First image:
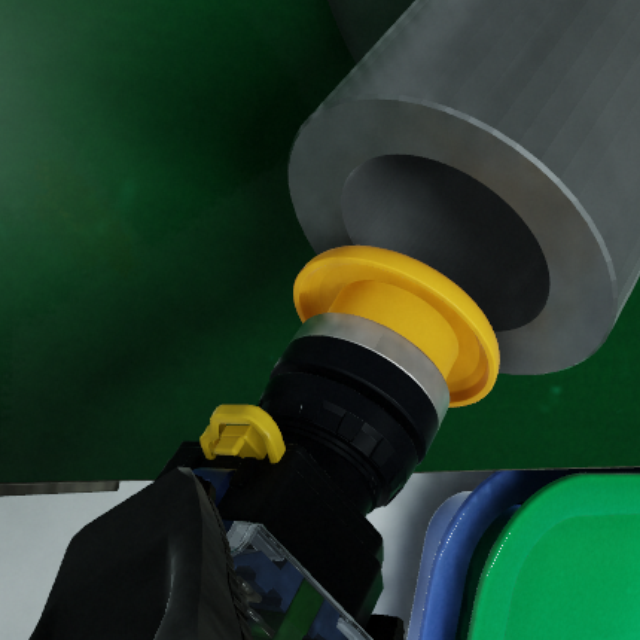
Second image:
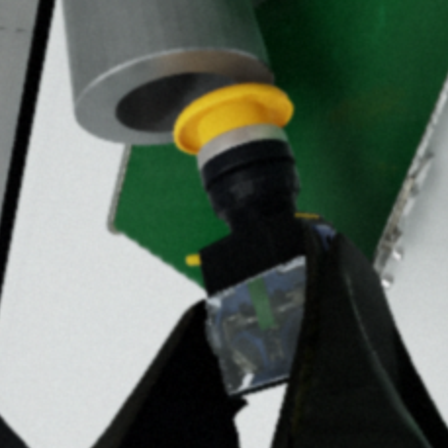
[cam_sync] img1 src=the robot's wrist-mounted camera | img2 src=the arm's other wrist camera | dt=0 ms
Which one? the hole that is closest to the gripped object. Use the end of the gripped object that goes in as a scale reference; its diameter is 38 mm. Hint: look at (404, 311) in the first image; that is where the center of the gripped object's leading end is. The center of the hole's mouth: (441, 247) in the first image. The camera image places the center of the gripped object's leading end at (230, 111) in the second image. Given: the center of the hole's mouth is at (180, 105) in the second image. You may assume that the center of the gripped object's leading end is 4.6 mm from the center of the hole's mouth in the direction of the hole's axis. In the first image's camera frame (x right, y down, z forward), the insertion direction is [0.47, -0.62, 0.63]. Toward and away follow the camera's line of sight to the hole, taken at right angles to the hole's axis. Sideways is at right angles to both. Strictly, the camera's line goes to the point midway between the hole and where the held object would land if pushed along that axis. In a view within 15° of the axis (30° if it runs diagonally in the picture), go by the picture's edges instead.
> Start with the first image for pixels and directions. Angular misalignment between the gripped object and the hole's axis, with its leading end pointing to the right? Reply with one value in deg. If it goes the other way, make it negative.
-5
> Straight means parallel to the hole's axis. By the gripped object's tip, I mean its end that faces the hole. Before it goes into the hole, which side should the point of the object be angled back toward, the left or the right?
It should be angled back toward the right.
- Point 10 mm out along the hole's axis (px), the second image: (186, 134)
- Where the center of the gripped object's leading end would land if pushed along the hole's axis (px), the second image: (227, 99)
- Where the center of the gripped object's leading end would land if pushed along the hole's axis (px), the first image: (417, 292)
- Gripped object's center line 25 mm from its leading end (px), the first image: (340, 428)
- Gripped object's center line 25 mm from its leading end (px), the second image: (252, 183)
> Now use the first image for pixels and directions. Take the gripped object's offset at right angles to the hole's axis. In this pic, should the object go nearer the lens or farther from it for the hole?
Nearer
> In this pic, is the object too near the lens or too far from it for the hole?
Too far
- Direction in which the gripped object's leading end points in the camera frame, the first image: [0.39, -0.67, 0.63]
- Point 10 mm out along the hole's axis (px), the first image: (412, 288)
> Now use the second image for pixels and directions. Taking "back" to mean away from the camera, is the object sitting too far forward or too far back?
too far back
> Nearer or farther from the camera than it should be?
farther
